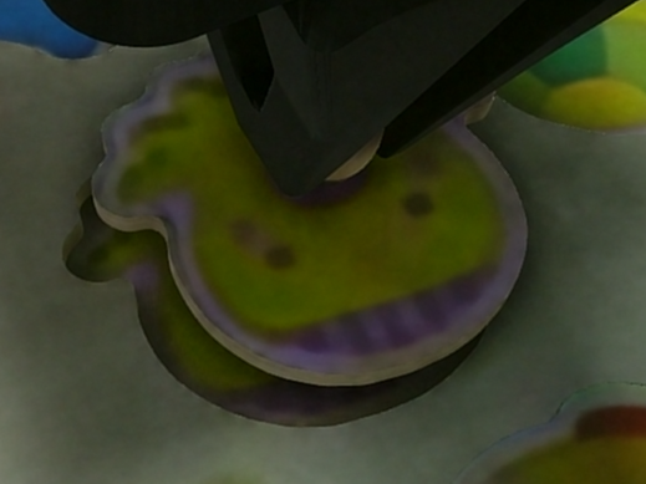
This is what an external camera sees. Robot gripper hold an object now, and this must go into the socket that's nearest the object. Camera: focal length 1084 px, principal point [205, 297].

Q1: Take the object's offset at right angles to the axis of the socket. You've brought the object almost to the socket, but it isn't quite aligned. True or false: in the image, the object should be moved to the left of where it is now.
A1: True
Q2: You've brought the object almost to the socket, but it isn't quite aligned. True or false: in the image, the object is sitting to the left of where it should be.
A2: False
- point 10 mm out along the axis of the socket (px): [287, 182]
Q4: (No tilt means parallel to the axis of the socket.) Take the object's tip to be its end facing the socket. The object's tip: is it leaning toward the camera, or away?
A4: away
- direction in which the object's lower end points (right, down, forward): [0.00, 0.48, 0.88]
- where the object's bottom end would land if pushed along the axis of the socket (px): [315, 209]
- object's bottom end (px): [317, 182]
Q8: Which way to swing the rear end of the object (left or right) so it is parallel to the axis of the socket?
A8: left
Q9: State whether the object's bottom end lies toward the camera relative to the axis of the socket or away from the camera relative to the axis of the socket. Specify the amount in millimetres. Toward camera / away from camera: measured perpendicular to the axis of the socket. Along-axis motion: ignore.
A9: away, 3.7 mm
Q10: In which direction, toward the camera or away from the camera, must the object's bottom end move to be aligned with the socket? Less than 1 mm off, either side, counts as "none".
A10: toward
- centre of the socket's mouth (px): [285, 228]
